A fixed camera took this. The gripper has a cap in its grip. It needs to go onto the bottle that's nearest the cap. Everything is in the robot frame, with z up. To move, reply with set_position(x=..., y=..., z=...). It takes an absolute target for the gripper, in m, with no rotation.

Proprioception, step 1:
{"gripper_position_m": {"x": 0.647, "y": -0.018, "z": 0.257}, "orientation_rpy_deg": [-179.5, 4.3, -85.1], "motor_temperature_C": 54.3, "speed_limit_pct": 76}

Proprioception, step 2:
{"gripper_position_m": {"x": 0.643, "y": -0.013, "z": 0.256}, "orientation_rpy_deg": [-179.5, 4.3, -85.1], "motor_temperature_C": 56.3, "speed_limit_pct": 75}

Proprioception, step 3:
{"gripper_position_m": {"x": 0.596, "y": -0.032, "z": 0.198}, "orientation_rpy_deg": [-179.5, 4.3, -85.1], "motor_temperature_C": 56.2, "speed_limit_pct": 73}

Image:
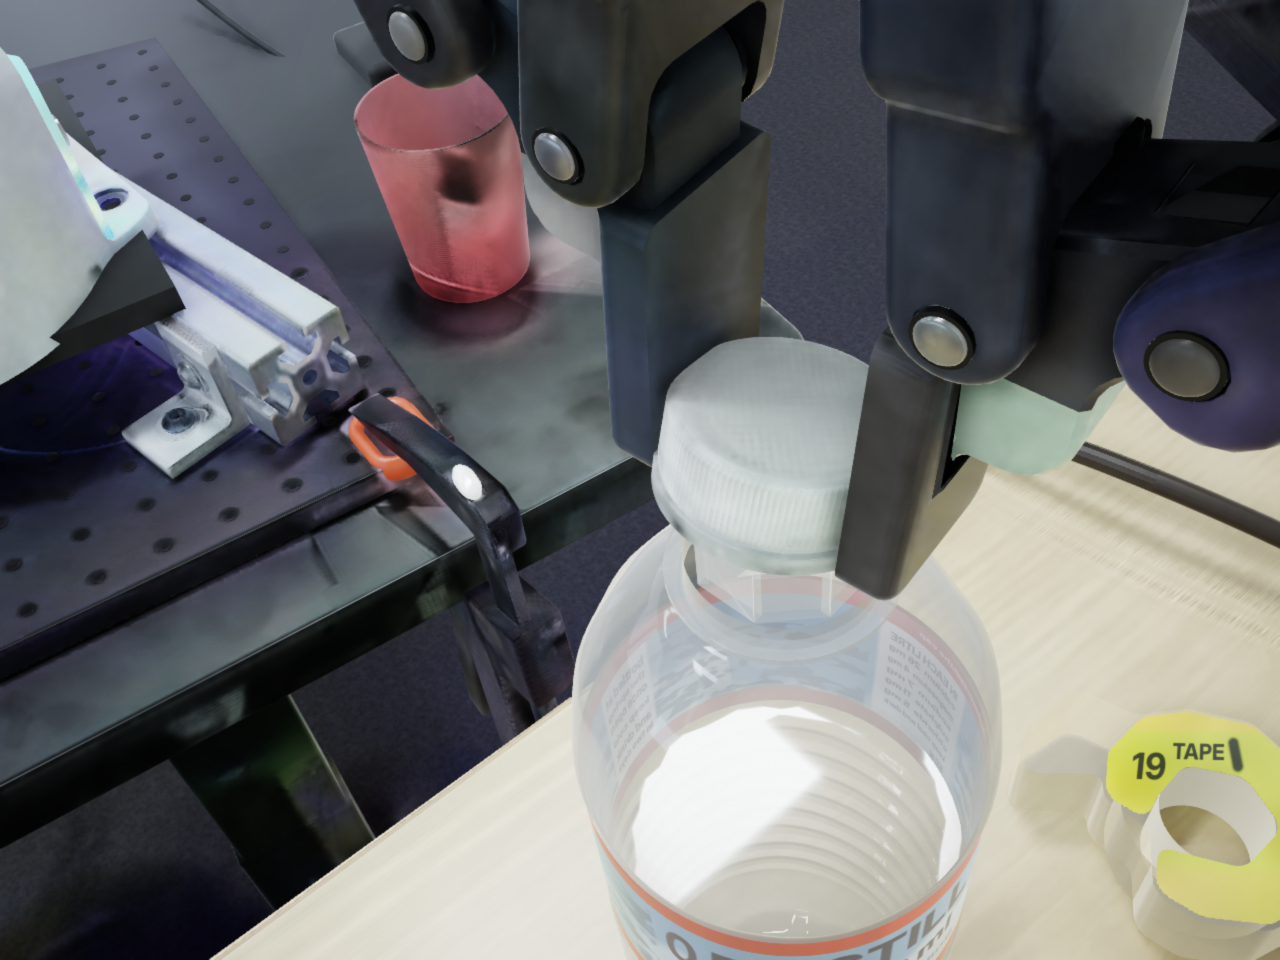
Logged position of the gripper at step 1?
{"x": 0.647, "y": -0.018, "z": 0.257}

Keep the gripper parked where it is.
set_position(x=0.596, y=-0.032, z=0.198)
